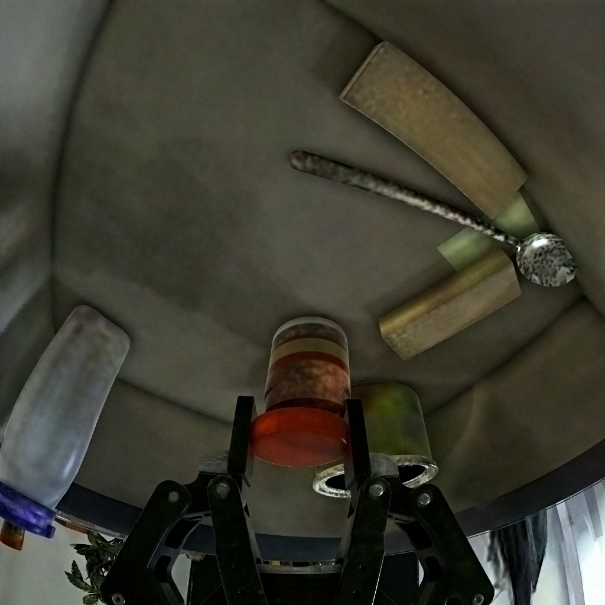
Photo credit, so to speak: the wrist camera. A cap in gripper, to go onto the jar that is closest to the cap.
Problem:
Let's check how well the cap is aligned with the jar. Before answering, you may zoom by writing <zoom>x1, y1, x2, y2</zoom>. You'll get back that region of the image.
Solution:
<zoom>200, 330, 370, 500</zoom>
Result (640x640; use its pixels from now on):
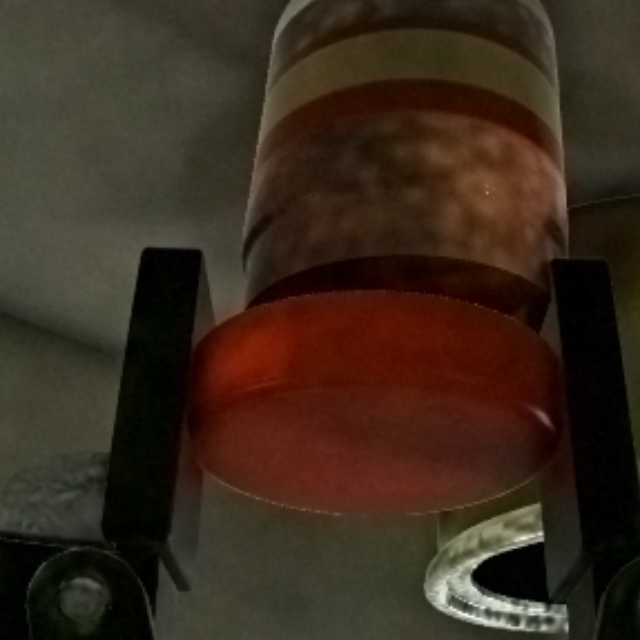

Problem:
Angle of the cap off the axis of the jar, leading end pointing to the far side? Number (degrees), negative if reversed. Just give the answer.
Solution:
1

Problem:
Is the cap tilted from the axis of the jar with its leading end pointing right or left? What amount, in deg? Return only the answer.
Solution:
0 degrees

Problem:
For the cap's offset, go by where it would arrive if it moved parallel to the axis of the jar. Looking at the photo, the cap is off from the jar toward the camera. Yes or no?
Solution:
Yes

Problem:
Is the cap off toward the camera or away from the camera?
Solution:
toward the camera
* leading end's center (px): (374, 379)
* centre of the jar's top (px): (400, 337)
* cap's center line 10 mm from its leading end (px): (372, 456)
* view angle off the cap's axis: 64 degrees
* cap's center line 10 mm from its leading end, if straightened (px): (372, 457)
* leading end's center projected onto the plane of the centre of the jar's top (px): (375, 327)
